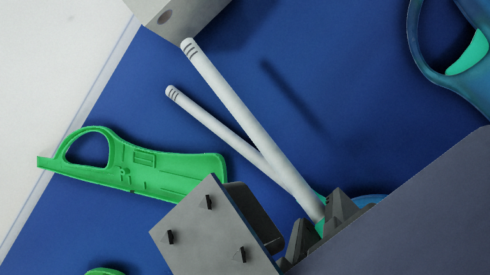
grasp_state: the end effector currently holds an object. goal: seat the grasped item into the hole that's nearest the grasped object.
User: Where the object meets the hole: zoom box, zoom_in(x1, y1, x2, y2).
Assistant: zoom_in(140, 0, 250, 110)
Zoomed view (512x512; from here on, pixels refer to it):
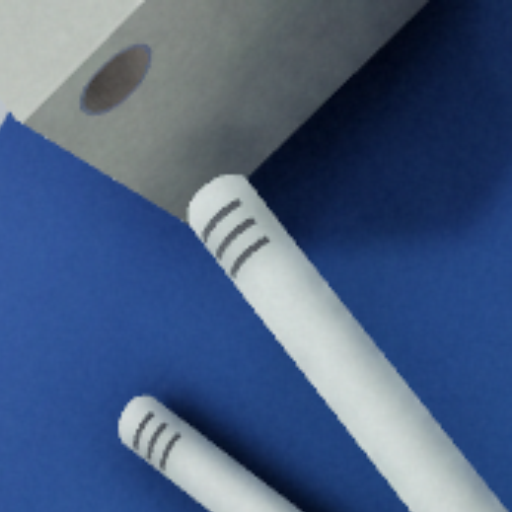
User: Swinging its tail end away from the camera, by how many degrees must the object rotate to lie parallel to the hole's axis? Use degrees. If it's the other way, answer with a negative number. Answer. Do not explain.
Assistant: 1
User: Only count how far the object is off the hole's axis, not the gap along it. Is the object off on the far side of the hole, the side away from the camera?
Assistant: No
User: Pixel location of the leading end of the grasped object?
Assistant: (211, 194)
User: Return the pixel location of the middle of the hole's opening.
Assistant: (116, 80)
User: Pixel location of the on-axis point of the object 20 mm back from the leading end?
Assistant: (323, 328)
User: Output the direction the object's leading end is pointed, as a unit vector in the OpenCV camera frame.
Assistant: [-0.62, -0.76, 0.21]
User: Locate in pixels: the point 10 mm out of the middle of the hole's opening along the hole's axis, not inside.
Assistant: (170, 143)
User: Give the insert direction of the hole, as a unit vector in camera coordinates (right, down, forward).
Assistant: [-0.63, -0.75, 0.19]
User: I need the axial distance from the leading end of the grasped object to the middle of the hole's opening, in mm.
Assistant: 19.5
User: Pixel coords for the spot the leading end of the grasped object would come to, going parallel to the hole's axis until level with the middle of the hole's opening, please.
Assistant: (104, 68)
